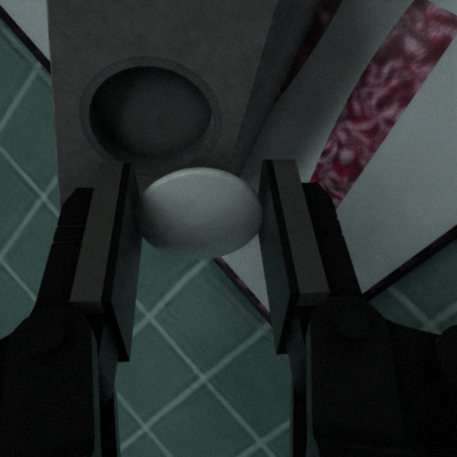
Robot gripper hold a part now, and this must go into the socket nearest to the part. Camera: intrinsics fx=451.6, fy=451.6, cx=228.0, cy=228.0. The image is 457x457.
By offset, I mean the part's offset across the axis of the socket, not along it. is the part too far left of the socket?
no
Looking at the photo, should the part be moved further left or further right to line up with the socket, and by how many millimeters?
Further left, 11.7 mm
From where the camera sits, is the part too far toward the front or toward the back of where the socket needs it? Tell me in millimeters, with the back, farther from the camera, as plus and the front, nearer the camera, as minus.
+8.6 mm
